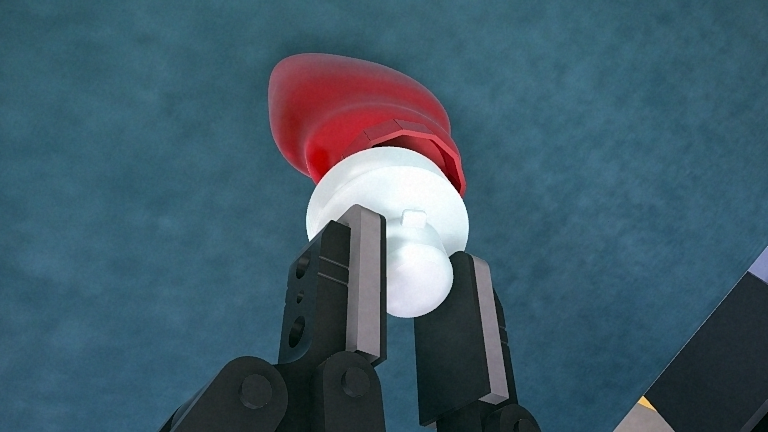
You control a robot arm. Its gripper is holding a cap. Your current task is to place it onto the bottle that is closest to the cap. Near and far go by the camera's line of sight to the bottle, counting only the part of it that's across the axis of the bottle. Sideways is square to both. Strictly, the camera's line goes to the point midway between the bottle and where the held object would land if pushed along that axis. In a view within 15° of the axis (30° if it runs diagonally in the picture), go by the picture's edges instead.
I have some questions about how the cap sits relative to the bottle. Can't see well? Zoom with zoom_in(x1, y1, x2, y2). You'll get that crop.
zoom_in(210, 20, 540, 350)
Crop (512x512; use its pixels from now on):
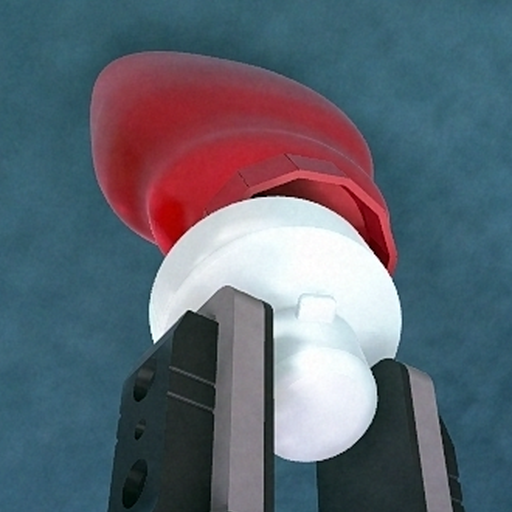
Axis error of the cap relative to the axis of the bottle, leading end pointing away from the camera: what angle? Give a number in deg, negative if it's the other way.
-7
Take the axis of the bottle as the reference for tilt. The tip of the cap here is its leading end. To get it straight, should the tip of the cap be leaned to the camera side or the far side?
Lean it 7° to the far side.
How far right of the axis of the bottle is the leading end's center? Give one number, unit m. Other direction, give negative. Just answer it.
-0.009
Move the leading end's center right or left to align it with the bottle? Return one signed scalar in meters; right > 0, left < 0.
+0.009
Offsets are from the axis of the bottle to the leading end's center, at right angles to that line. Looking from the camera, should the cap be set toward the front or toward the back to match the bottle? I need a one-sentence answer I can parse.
It should be set toward the front.
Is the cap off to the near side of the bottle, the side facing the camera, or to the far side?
far
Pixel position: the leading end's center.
[265, 303]
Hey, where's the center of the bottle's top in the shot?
[302, 267]
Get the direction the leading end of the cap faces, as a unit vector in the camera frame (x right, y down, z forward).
[-0.23, -0.46, 0.86]
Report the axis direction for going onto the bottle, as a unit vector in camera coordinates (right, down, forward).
[-0.18, -0.37, 0.91]
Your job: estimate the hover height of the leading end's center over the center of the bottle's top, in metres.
0.004 m
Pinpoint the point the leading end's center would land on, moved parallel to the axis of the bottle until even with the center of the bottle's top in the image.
[261, 295]
